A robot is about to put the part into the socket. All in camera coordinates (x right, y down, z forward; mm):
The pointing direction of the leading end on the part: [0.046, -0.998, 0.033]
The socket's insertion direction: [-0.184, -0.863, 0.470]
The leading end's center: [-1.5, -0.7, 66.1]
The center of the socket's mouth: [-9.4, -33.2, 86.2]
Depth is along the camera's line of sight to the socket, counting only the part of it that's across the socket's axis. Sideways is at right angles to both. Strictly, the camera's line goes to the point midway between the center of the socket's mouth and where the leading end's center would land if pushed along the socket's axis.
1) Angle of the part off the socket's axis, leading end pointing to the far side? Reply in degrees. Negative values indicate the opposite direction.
-26.5
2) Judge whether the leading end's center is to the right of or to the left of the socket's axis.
right
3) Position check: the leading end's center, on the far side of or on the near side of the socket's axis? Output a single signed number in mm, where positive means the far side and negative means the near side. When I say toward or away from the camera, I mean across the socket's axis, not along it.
-2.1
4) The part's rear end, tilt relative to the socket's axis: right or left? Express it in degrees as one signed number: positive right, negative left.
-13.9
